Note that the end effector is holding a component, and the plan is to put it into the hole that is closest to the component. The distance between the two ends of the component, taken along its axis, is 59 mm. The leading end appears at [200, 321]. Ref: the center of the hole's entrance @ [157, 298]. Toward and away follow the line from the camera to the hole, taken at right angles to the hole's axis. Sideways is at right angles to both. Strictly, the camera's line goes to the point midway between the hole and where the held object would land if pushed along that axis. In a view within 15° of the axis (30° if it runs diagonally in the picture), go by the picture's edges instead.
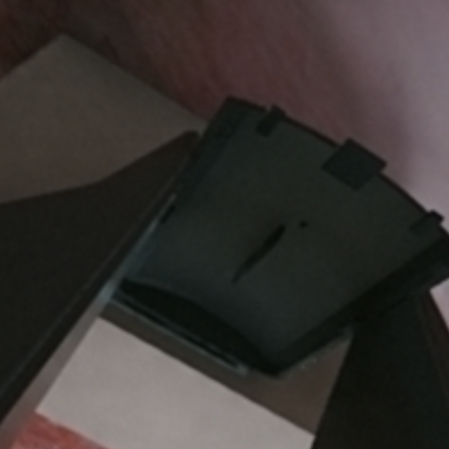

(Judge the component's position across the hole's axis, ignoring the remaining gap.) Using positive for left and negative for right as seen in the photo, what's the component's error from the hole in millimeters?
-9 mm
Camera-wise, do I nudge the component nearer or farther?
farther
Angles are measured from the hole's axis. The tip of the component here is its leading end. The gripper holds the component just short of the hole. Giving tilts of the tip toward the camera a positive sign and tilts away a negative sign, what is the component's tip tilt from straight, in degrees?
-13°
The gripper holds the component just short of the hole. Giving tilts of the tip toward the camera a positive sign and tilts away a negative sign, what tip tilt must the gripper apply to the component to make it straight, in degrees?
+13°
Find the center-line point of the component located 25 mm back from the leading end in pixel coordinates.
[253, 270]
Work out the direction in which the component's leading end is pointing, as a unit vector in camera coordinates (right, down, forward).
[-0.47, 0.49, 0.73]
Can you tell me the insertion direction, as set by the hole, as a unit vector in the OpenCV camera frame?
[-0.51, 0.64, 0.57]
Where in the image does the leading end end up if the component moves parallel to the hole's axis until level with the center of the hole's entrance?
[193, 329]
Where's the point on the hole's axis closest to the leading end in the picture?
[164, 289]
